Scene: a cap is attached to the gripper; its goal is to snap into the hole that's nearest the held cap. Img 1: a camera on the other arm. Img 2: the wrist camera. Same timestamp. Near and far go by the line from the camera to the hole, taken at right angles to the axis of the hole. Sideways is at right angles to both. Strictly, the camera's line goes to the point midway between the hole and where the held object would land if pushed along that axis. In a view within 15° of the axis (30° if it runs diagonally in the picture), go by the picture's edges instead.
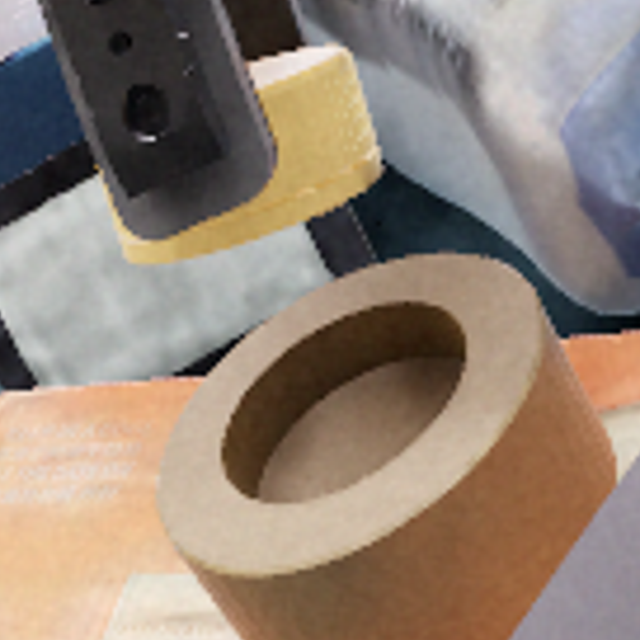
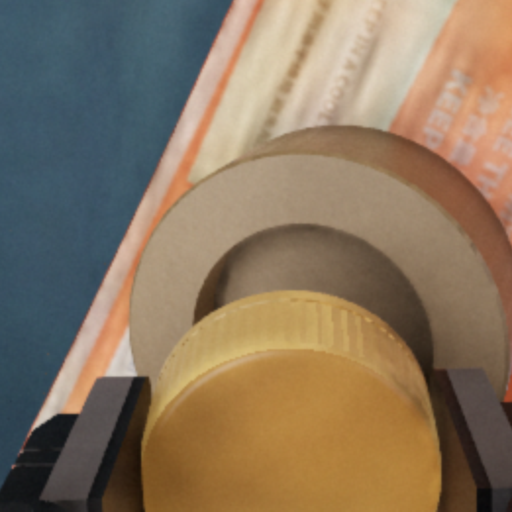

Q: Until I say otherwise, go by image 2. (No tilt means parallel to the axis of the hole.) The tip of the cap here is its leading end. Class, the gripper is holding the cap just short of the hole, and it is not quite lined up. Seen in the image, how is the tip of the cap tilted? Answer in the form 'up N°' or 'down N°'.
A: up 6°

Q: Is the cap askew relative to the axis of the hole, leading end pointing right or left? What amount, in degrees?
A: 16° left
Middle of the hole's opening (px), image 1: (341, 397)
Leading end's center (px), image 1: (254, 212)
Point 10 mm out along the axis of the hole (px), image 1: (308, 340)
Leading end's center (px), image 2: (291, 417)
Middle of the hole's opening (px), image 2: (309, 344)
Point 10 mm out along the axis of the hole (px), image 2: (292, 366)
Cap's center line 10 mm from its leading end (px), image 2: (291, 455)
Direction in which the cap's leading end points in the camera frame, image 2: [-0.02, -0.29, 0.96]
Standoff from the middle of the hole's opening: 27.9 mm
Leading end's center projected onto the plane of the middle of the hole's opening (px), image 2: (338, 348)
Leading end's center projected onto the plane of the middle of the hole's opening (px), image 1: (342, 376)

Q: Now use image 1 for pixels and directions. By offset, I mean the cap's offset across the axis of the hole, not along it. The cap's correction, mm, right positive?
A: -1.8 mm

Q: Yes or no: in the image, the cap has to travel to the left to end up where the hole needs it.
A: Yes
